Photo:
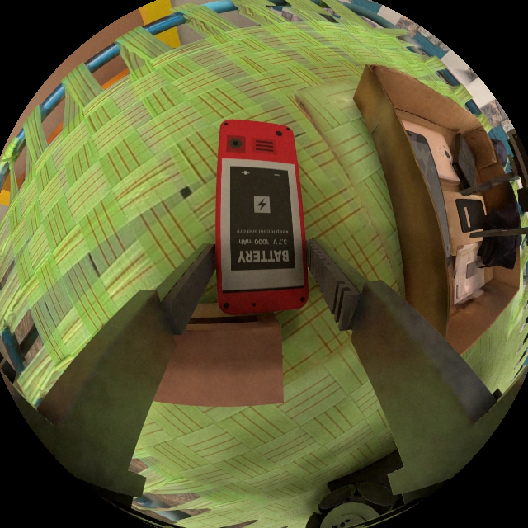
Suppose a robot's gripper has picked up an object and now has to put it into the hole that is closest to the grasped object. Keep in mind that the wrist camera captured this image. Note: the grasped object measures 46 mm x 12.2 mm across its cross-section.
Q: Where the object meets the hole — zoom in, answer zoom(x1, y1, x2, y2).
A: zoom(100, 90, 420, 410)
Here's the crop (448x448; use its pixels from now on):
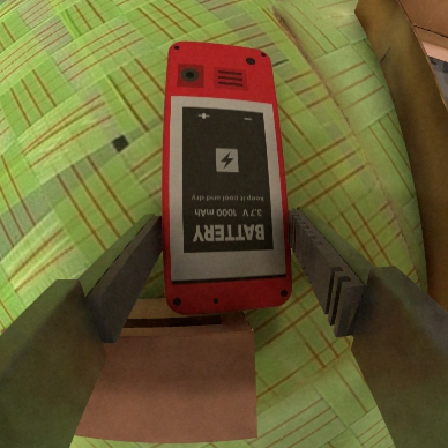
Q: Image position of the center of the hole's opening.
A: (158, 322)
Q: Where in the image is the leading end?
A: (229, 309)
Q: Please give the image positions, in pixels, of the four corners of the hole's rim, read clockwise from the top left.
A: (94, 327), (106, 318), (221, 314), (223, 324)
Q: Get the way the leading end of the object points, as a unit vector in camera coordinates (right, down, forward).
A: [0.04, 1.00, -0.06]
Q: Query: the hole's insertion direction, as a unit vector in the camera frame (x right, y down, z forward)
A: [0.06, 1.00, -0.01]
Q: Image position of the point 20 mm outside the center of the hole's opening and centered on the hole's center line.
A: (154, 268)
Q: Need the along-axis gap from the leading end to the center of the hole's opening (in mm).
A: 3.6
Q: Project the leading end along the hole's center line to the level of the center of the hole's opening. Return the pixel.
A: (230, 318)
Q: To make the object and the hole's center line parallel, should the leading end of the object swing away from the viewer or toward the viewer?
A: Away
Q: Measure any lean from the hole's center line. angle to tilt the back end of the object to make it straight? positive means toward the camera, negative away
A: +3°
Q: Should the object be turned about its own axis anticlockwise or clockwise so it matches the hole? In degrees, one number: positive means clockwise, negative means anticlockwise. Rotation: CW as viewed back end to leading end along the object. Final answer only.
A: 9
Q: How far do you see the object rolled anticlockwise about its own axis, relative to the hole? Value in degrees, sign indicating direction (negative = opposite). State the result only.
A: 9
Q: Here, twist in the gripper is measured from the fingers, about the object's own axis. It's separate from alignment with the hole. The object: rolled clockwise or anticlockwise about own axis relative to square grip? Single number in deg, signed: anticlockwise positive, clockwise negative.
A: 14
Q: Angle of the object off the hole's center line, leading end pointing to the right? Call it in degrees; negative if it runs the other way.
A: -1
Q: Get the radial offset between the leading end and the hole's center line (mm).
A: 26.3
